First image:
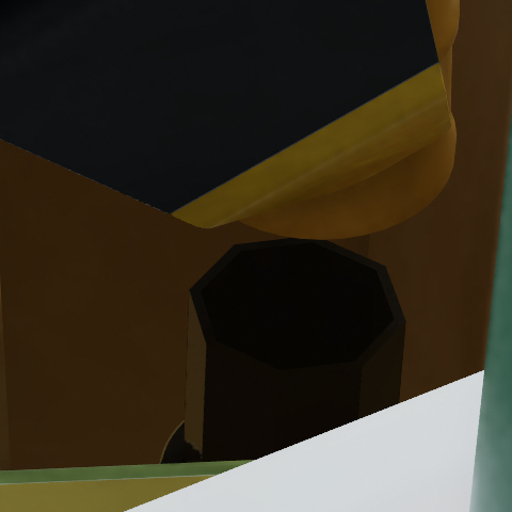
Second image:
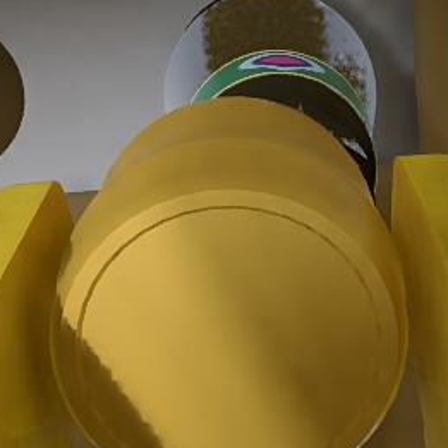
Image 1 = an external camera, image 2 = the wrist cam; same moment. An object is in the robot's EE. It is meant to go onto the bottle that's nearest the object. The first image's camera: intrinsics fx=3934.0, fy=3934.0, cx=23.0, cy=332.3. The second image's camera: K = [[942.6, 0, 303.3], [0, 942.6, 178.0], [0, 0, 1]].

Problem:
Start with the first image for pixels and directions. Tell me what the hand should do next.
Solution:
Swing the object's back end 3° right, pivoting on its leading end. Move the object 2 mm left and 7 mm to the near side. Then push it straight on.
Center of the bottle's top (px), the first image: [297, 305]
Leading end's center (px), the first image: [322, 152]
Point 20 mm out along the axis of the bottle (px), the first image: [304, 187]
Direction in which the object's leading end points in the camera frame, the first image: [0.06, 0.74, 0.68]
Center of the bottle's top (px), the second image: [284, 212]
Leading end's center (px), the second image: [236, 232]
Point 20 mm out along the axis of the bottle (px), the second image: [289, 251]
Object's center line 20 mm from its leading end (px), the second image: [233, 293]
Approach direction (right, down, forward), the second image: [-0.05, -0.20, 0.98]
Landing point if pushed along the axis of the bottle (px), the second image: [239, 196]
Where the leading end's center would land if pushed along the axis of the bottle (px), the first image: [314, 272]
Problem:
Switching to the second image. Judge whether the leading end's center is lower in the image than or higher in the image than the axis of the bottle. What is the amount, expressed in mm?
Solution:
Higher, 3 mm
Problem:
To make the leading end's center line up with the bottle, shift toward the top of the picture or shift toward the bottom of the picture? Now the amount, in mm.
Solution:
Down, 3 mm
